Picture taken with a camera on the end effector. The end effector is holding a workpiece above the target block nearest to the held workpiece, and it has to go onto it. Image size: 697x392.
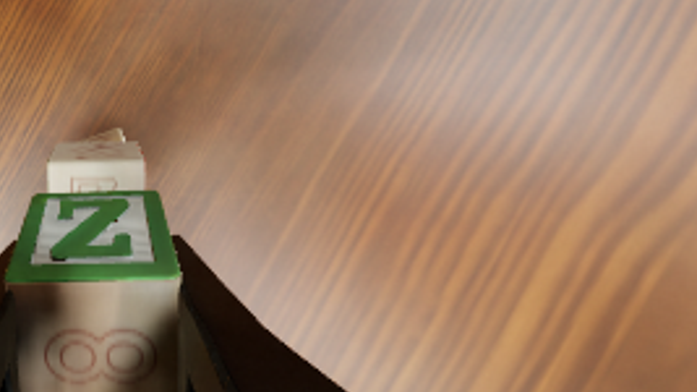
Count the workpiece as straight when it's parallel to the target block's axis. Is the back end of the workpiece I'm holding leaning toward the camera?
No.

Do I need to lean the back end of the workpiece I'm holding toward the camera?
Yes.
